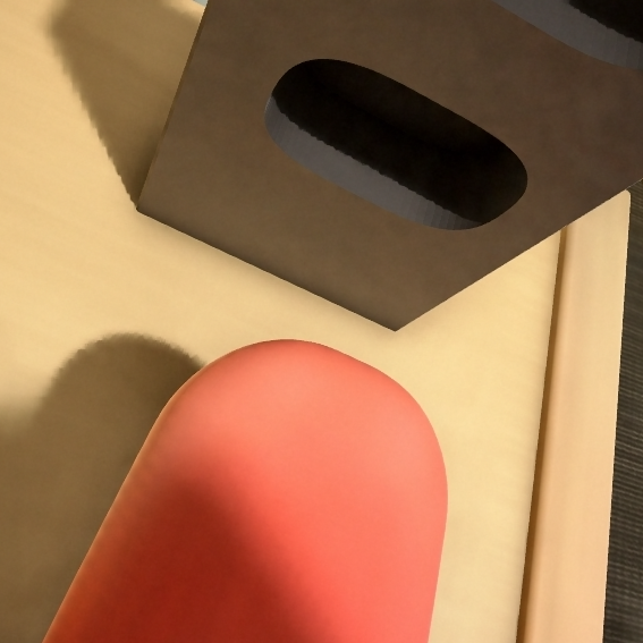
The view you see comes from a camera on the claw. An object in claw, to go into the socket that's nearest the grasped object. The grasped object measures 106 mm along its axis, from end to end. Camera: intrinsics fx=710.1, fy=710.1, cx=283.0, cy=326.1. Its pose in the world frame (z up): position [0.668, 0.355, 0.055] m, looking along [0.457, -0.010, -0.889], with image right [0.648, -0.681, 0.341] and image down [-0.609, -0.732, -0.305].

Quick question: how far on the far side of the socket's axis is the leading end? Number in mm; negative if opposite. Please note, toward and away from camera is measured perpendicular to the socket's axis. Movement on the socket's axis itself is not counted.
-3.2

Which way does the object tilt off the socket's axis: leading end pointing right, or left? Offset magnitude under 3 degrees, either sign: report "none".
none

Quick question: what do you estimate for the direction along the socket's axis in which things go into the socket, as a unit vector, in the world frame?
[0.90, 0.43, 0.00]

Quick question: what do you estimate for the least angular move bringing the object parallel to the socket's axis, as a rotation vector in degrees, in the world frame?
[0, 1, 1]

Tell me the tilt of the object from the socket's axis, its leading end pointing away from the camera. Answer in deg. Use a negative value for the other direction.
-1
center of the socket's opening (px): [392, 154]
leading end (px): [335, 364]
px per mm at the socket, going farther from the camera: 4.5
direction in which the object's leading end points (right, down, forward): [0.31, -0.86, 0.40]
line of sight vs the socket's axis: 50 degrees
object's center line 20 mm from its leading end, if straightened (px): [286, 525]
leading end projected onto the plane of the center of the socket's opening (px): [402, 141]
